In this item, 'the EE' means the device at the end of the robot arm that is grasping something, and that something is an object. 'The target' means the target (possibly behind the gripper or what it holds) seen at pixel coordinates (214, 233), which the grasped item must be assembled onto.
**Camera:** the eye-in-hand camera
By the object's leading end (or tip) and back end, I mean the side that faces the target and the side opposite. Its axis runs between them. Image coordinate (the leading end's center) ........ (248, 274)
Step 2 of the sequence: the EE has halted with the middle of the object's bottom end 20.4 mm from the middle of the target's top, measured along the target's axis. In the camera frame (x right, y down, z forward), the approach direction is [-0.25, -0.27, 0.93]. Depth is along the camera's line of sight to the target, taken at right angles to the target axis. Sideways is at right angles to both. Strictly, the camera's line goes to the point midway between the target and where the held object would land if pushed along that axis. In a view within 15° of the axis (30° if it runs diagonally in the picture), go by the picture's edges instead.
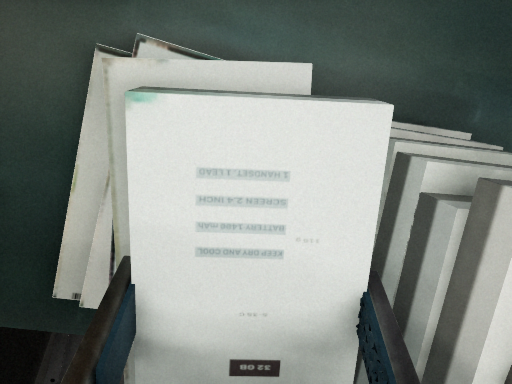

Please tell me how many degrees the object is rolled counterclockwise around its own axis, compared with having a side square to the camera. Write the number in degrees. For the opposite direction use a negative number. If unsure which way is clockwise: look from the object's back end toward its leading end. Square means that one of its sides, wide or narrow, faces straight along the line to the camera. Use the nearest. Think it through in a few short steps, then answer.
Across its leading end, its midline runs from (145, 271) to (348, 276)
Square to the camera, that would run from (146, 280) to (349, 268)
So it's rolled about 5° clockwise
Answer: -5

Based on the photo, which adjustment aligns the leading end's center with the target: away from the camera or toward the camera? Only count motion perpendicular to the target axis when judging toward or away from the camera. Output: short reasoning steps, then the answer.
Leading end at (248, 274), target at (214, 233)
Gap along the axis ≈ 20.4 mm
Pushed straight on, it lands at (238, 254)
Its miss has a component of 29.7 px away from the camera
Scale that way ≈ 1.94 px/mm
Offset = 29.7 / 1.94 = 15.3 mm
Answer: Toward

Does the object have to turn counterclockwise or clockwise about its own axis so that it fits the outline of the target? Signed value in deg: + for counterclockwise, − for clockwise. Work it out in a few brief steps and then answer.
Across its leading end, its midline runs from (145, 271) to (348, 276)
Matched to the target, that would run from (145, 273) to (348, 274)
So it's rolled about 1° clockwise
Answer: 1

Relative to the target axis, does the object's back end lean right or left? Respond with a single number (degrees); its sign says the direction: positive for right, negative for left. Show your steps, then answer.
Leading end at (248, 274)
20 mm back along its center line: (249, 299)
If it were straight, that would be at (260, 297)
The difference has a component of 10.5 px left
At about 2.61 px/mm, that's 10.5 / 2.61 = 4.0 mm
Its back end leans asin(4.0 / 20) = 12° that way, so its leading end points right
Answer: -12

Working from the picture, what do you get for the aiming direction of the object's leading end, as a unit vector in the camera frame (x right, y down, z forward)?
[-0.04, -0.30, 0.95]
